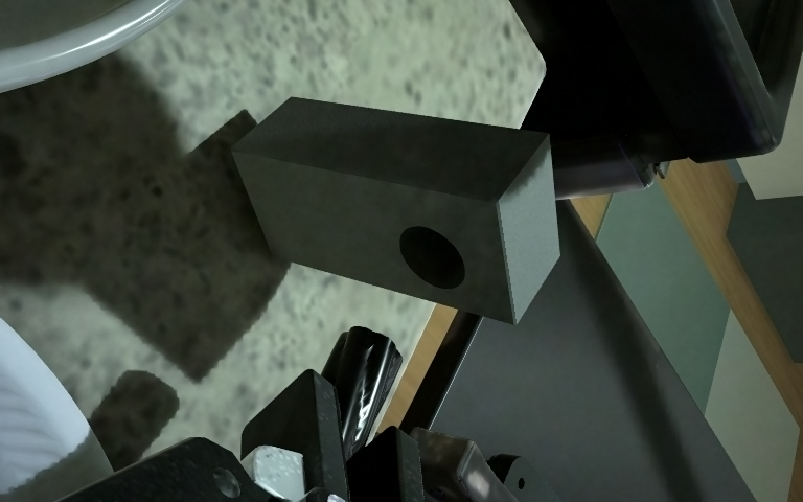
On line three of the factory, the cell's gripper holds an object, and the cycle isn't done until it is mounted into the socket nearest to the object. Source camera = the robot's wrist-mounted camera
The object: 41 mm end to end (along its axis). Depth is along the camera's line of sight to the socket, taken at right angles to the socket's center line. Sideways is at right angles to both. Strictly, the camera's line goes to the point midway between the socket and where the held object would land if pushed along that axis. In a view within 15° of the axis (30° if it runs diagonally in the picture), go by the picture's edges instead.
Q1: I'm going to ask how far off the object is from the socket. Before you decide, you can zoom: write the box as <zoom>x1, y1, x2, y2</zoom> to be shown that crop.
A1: <zoom>240, 170, 540, 470</zoom>
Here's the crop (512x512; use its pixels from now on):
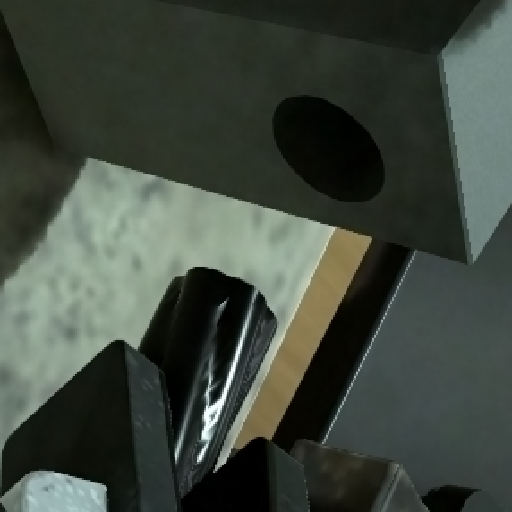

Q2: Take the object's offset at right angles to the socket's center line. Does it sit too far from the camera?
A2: Yes.

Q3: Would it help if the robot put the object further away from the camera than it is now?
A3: No

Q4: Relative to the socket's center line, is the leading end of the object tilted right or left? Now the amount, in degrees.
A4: 11 deg left

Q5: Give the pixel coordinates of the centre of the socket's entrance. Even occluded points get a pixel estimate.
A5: x=327, y=150

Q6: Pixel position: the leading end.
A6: x=226, y=299

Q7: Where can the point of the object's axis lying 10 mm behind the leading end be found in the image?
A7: x=198, y=360

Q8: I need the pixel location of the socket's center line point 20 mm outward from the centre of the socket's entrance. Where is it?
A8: x=250, y=248

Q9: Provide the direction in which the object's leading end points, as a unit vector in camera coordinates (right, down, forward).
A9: [0.35, -0.72, 0.60]

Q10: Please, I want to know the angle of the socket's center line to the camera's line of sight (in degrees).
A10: 53

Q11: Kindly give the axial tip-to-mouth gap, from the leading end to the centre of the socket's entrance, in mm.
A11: 20.8

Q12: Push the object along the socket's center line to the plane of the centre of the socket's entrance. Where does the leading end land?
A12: x=304, y=199

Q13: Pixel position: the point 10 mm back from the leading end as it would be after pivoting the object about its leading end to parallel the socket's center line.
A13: x=185, y=352

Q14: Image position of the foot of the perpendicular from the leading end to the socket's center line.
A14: x=247, y=253

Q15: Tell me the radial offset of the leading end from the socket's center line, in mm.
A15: 12.7
